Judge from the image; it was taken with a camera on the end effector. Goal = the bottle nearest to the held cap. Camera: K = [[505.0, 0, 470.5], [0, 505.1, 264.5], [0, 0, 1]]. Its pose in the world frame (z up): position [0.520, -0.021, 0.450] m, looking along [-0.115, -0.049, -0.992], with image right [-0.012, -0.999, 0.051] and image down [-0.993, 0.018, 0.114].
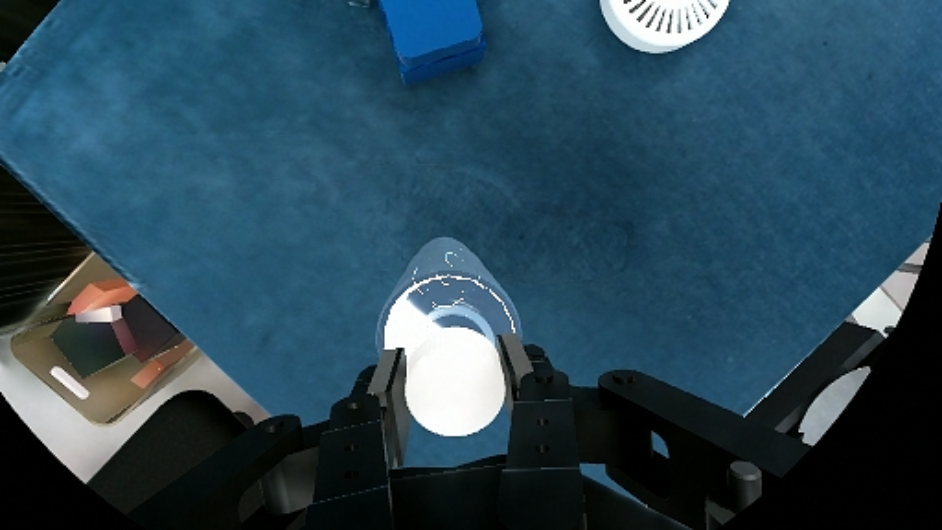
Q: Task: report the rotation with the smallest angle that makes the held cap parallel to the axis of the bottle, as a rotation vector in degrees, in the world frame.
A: [-1, 7, 0]
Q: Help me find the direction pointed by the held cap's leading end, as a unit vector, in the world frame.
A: [0.12, 0.01, -0.99]
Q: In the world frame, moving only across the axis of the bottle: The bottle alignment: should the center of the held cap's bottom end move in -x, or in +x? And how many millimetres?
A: +x, 3.3 mm
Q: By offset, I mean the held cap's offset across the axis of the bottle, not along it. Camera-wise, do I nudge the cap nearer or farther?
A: nearer
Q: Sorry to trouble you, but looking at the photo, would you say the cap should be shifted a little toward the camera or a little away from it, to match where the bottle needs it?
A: toward
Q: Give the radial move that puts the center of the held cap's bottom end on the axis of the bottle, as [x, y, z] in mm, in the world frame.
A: [3.3, 0.1, 0.0]
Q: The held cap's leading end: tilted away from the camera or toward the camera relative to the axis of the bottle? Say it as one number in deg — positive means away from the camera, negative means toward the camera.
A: -6.8
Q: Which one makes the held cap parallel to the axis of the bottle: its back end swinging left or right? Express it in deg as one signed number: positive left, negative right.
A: +0.4
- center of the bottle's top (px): [453, 348]
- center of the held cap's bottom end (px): [454, 371]
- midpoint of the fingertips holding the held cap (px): [454, 375]
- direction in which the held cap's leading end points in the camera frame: [-0.06, -0.23, 0.97]
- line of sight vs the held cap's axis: 25.3 degrees
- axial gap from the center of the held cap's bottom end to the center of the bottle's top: 16.3 mm
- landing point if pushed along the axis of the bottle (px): [453, 357]
